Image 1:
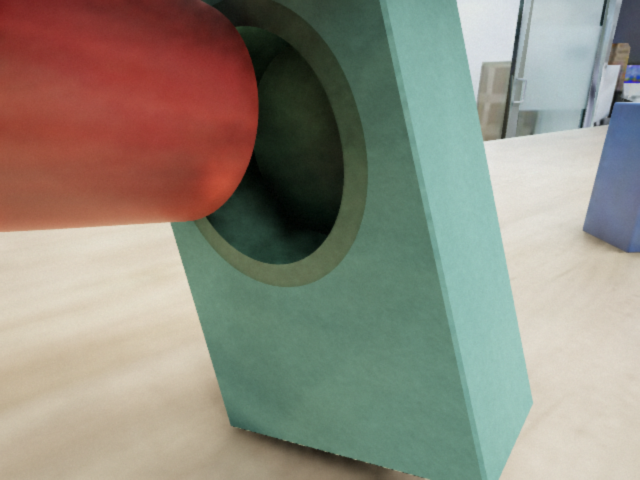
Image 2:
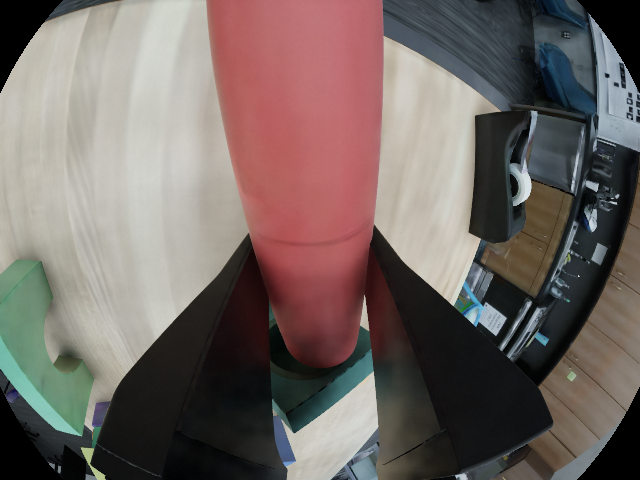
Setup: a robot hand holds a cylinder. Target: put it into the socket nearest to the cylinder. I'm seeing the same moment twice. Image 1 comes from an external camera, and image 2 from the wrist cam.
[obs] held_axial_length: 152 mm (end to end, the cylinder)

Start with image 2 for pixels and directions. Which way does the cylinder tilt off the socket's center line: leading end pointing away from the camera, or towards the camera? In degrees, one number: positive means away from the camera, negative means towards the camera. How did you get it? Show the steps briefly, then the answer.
If it were straight, the cylinder would be seen about 41° from end-on
It's seen about 28° from end-on
Its tail end leans 41 - 28 = 13° towards the camera, so its leading end points away from the camera
Answer: +13
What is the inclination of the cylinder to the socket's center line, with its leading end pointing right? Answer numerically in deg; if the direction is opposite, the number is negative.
+1
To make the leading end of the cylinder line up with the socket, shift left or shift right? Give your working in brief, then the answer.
Leading end at (320, 335), socket at (301, 341)
Gap along the axis ≈ 8.6 mm
Pushed straight in, it lands at (321, 345)
Its miss has a component of 18.9 px right
Scale that way ≈ 1.81 px/mm
Offset = 18.9 / 1.81 = 10.4 mm
Answer: left
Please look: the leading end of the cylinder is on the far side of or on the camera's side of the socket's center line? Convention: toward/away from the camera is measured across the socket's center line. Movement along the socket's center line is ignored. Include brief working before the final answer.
Image 2: leading end at (320, 335), socket at (301, 341)
Image 1: leading end at (179, 114), socket at (250, 153)
Let g be the gap along the axis, d the offset away from image 2's camera, and s the offset to the right in image 2
s ≈ 10.5 mm
In image 2 it looks 1.8 mm out along the axis: 0.65 g + 0.76 d - 0.04 s = 1.8
In image 1 it looks -8.7 mm across the axis (down is positive): 0.88 d - 0.47 s = -8.7
Solving: g = 8.4 mm, d = -4.3 mm
Answer: camera's side
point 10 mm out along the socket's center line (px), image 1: (208, 159)
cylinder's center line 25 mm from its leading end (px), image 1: (31, 81)
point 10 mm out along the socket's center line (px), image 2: (299, 329)
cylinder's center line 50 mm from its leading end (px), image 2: (314, 271)
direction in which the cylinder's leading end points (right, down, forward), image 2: [0.04, 0.77, 0.64]
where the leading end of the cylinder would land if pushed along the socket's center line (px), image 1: (216, 112)
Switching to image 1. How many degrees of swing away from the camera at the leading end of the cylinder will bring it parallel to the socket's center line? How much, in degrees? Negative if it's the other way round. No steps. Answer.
-7
